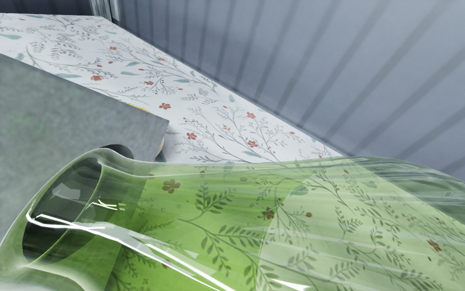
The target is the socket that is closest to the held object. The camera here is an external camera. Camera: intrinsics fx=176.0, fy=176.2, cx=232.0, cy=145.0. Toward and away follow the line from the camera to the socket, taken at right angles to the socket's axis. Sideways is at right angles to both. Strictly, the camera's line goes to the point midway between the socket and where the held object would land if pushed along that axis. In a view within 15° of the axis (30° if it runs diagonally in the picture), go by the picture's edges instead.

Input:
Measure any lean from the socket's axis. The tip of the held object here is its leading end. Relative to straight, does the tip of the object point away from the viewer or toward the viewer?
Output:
toward
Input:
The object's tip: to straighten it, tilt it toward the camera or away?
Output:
Away, by 14.1°.
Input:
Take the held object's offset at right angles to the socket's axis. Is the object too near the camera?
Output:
Yes
